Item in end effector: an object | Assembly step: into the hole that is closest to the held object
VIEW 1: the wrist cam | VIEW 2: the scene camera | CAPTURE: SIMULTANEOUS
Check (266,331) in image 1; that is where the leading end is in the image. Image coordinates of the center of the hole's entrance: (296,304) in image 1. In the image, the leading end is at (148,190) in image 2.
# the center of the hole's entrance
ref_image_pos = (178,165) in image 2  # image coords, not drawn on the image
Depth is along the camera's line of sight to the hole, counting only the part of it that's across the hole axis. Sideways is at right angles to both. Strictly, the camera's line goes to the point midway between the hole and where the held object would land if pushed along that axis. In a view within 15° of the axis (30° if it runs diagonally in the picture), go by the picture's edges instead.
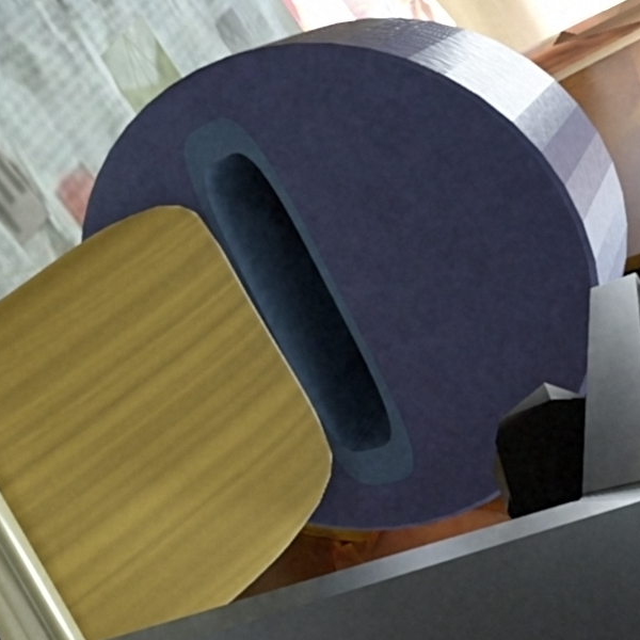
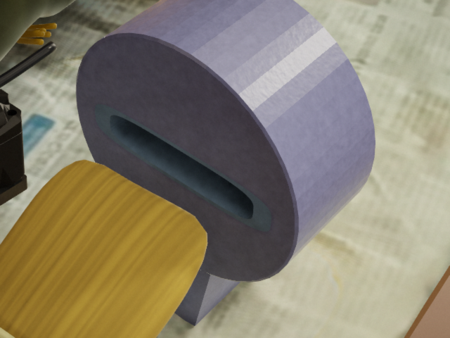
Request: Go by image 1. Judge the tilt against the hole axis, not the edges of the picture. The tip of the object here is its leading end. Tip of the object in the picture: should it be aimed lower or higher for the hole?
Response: lower
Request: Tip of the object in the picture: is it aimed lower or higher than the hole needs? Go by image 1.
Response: higher
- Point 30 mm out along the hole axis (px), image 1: (230,365)
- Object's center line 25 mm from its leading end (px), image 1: (167,405)
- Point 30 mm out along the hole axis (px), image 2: (113,218)
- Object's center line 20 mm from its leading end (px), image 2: (110,240)
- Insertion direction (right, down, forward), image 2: [0.63, -0.53, 0.57]
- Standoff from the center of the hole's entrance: 1.43 cm
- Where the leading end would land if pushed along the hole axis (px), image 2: (178,165)
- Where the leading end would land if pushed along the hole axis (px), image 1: (295,304)
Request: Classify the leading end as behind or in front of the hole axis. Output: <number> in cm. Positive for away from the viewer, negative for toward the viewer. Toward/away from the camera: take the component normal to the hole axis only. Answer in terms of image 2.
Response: 0.02
